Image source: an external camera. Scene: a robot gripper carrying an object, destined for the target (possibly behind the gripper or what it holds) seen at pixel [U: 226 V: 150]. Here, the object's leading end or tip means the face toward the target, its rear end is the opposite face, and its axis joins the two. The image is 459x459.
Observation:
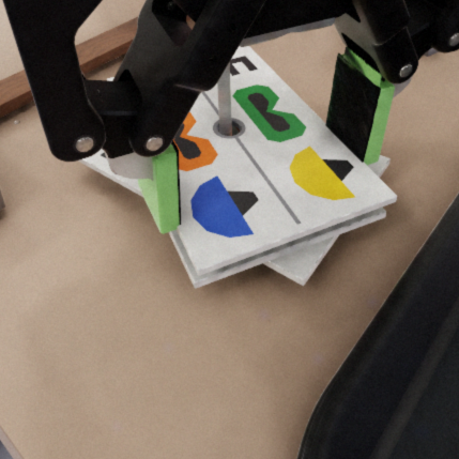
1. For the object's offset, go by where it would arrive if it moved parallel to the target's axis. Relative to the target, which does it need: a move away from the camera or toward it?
away
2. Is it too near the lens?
Yes
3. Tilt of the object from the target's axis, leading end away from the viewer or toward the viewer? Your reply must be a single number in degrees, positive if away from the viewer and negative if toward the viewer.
4.0
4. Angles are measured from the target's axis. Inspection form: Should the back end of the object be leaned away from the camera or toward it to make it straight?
The back end should be leaned 4.0° away from the camera.
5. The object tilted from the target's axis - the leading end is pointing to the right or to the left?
Left
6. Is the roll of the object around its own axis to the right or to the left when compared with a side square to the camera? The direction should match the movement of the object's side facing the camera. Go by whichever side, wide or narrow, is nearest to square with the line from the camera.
Right
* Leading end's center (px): [229, 134]
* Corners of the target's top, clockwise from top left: [110, 106], [245, 71], [388, 211], [193, 284]
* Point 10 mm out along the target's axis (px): [225, 130]
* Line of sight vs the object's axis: 49.6 degrees
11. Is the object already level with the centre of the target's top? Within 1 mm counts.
No
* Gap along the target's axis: 10.7 mm
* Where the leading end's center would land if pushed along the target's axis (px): [229, 155]
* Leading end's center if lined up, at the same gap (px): [225, 129]
